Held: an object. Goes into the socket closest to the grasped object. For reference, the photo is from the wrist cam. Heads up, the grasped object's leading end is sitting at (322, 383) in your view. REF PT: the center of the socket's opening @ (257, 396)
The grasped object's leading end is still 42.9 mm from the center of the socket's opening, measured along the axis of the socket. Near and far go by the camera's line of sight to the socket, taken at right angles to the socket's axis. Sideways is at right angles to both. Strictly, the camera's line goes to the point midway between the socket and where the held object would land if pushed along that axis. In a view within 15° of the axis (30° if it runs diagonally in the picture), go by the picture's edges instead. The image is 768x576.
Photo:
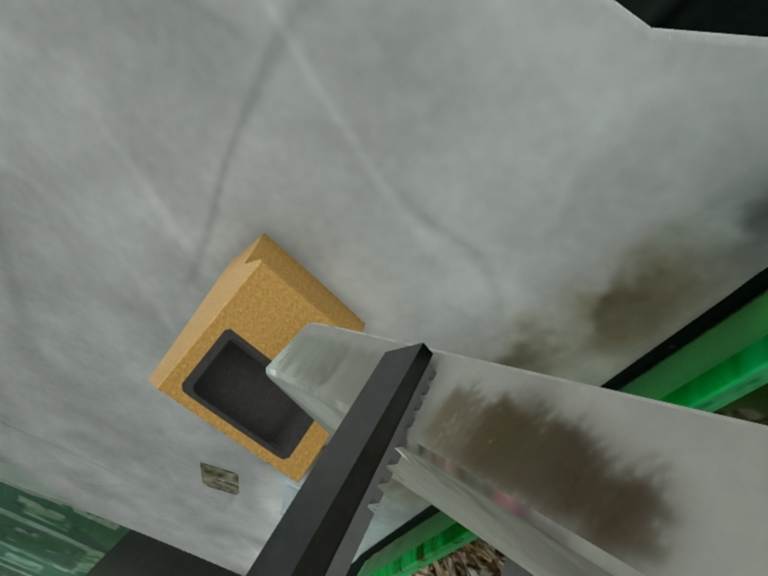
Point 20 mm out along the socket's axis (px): (271, 402)

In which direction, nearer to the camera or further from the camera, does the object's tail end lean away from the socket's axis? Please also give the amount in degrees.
Nearer, 1°

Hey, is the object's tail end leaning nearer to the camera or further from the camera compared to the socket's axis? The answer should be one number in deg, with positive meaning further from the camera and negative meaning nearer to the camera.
-1
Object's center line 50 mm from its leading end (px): (379, 412)
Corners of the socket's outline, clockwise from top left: (231, 336), (317, 401), (282, 453), (189, 389)

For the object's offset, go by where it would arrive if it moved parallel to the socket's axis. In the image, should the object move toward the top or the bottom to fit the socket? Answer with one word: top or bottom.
bottom
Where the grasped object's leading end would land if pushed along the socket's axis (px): (286, 372)
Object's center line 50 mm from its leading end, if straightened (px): (385, 402)

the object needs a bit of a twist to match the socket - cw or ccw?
ccw

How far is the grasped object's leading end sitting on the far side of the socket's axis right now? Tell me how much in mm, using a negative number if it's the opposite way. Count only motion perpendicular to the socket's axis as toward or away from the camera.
9

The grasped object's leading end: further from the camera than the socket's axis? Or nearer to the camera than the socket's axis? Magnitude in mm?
Further, 9 mm
